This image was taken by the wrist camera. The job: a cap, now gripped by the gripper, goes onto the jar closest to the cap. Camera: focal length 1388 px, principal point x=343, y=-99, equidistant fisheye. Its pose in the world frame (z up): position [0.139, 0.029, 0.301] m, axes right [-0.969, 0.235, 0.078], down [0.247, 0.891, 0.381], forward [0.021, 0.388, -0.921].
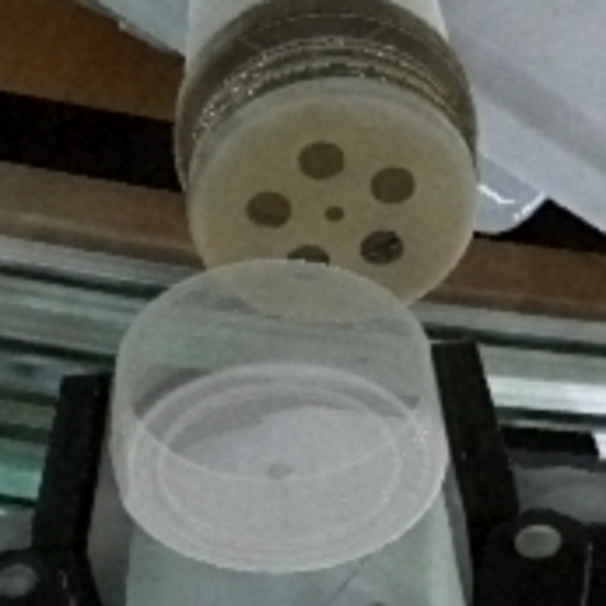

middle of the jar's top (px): x=335, y=215
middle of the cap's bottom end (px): x=274, y=379
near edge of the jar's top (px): x=326, y=89
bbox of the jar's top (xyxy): [187, 89, 479, 326]
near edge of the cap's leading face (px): x=261, y=259
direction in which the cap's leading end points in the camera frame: [-0.07, -0.42, 0.90]
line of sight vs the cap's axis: 44.6°
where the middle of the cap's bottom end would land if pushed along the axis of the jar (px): x=272, y=342
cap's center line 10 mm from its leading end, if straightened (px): x=277, y=428
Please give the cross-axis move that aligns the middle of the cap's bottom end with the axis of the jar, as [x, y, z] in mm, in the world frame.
[-13.9, -19.2, 0.0]
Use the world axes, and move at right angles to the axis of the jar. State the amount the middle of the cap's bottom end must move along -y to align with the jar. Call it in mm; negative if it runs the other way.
19.2
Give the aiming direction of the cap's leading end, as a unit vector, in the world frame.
[-0.02, -0.04, -1.00]
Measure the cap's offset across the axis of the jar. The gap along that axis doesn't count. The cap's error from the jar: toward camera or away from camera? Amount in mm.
Away from camera, 21.4 mm.
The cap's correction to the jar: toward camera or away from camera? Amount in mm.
Toward camera, 21.4 mm.
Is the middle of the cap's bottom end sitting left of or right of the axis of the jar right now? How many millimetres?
10.1 mm left
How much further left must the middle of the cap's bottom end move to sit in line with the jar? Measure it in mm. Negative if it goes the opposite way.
-10.1
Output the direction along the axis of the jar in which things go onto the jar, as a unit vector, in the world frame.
[0.00, 0.00, -1.00]
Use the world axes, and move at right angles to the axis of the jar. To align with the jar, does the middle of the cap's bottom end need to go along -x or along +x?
-x
